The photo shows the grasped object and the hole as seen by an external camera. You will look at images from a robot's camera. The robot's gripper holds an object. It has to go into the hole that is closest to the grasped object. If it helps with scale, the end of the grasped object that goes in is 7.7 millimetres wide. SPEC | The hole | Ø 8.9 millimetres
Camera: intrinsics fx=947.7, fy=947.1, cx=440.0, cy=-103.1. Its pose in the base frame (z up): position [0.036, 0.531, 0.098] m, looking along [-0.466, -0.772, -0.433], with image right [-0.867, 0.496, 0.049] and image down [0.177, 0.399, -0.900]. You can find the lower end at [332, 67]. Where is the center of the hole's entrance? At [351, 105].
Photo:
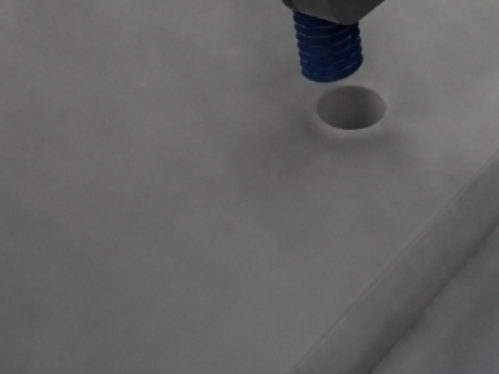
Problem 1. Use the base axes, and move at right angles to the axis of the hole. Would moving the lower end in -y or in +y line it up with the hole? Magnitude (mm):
-y, 2.8 mm
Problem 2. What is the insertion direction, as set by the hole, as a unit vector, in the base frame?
[0.00, 0.00, -1.00]
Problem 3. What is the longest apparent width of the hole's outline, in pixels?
68 px
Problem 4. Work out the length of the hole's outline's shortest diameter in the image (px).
42 px
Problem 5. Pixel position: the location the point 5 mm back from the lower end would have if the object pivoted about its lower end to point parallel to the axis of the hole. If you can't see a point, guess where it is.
[332, 33]
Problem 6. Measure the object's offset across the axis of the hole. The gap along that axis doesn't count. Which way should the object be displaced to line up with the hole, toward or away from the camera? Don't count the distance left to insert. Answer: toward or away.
away
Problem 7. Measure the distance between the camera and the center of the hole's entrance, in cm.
12.9 cm
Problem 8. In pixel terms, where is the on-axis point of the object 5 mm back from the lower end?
[327, 31]
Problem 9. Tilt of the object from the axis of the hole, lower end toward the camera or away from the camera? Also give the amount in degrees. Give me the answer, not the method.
Toward, 5 degrees
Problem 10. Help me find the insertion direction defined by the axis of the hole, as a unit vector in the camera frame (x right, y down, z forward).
[-0.05, 0.90, 0.43]
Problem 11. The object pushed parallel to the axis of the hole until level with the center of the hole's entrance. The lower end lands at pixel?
[332, 126]
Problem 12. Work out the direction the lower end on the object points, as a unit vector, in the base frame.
[-0.07, 0.13, -0.99]
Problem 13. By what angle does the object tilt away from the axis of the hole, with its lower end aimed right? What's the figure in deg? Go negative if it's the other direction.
7
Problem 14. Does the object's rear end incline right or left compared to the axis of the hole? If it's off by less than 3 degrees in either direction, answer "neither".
Left
